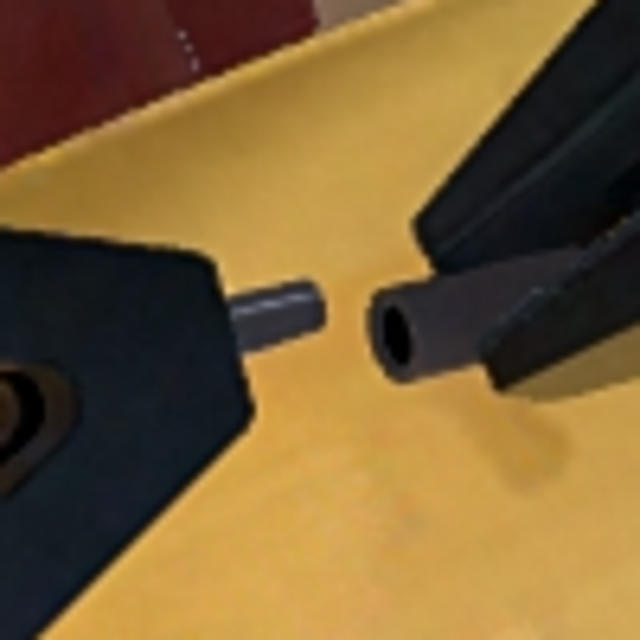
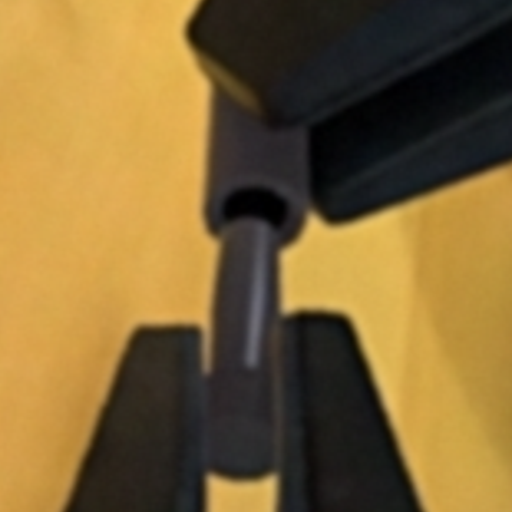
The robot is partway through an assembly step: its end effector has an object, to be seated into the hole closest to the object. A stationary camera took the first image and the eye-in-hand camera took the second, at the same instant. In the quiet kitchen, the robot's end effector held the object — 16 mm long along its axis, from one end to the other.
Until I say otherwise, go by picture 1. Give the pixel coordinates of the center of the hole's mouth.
(393, 337)
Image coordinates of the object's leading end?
(313, 304)
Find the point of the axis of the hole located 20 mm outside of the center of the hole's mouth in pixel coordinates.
(175, 390)
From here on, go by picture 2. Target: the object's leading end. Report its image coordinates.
(249, 241)
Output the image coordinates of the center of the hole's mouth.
(255, 216)
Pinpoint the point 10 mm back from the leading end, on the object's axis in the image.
(243, 364)
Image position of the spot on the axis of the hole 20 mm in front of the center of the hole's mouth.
(245, 451)
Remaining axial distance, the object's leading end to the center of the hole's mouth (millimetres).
6 mm
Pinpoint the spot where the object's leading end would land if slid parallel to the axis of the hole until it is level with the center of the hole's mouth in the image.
(252, 175)
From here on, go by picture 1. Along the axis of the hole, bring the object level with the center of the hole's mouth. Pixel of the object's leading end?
(382, 289)
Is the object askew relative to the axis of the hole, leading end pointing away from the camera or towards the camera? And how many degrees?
0°
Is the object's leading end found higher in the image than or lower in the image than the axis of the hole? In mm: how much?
4 mm higher
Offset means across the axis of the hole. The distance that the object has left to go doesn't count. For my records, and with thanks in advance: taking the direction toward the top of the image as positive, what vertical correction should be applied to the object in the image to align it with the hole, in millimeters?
-4 mm
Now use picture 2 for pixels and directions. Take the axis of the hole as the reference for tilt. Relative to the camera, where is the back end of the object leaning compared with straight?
Away from the camera
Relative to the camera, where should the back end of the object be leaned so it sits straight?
Toward the camera
